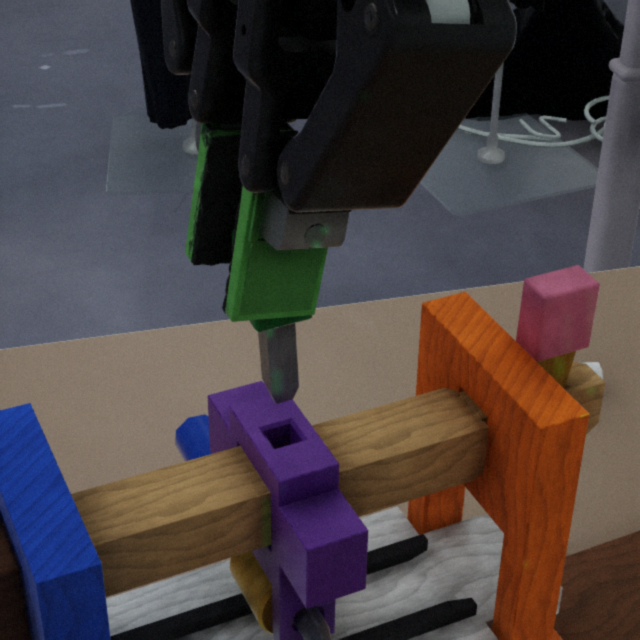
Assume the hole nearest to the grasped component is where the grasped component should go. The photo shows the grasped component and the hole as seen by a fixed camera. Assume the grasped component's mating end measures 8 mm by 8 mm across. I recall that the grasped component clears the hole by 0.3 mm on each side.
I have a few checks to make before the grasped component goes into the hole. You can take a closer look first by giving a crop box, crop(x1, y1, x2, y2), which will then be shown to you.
crop(170, 270, 380, 480)
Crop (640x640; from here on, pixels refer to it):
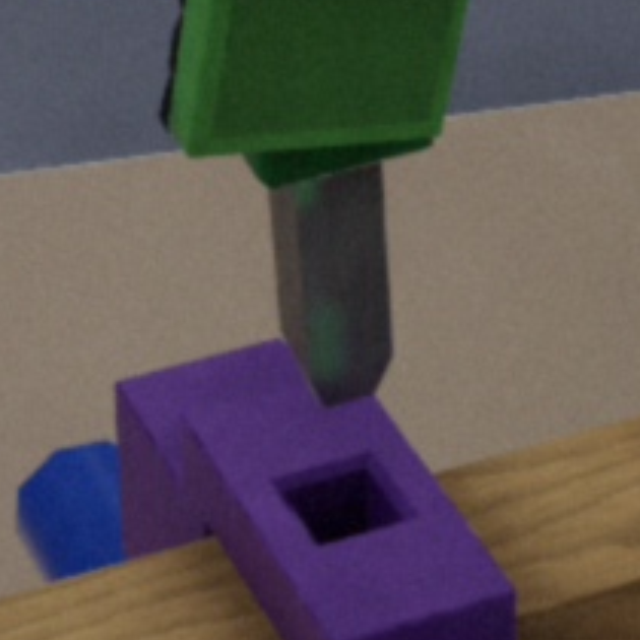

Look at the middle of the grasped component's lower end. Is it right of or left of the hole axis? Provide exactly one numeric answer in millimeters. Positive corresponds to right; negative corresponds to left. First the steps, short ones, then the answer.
Lower end at (339, 386), hole at (343, 498)
Gap along the axis ≈ 13.0 mm
Pushed straight in, it lands at (340, 499)
Its miss has a component of 2.6 px left
Scale that way ≈ 10.96 px/mm
Offset = 2.6 / 10.96 = 0.2 mm
Answer: -0.2

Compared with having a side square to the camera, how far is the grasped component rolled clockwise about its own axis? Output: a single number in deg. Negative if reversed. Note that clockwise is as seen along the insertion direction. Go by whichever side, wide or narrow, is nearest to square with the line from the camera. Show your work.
Across its lower end, its midline runs from (308, 395) to (370, 378)
Square to the camera, that would run from (306, 389) to (372, 384)
So it's rolled about 18° counterclockwise
Answer: -18

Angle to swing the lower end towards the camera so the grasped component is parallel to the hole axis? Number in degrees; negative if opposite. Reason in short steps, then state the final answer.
If it were straight, the grasped component would be seen about 52° from end-on
It's seen about 51° from end-on
Its back end leans 52 - 51 = 1° towards the camera, so its lower end points away from the camera
Answer: 1

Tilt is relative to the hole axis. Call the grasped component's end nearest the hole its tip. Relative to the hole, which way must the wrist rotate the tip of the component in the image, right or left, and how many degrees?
Left, 3 degrees

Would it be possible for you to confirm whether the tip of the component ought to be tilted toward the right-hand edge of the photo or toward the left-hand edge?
It ought to be tilted toward the left-hand edge.

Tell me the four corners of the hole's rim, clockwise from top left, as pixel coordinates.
(276, 482), (369, 455), (411, 515), (317, 542)

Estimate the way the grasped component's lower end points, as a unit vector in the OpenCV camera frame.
[0.04, 0.82, 0.58]

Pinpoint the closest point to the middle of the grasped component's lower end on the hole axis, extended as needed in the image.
(342, 386)
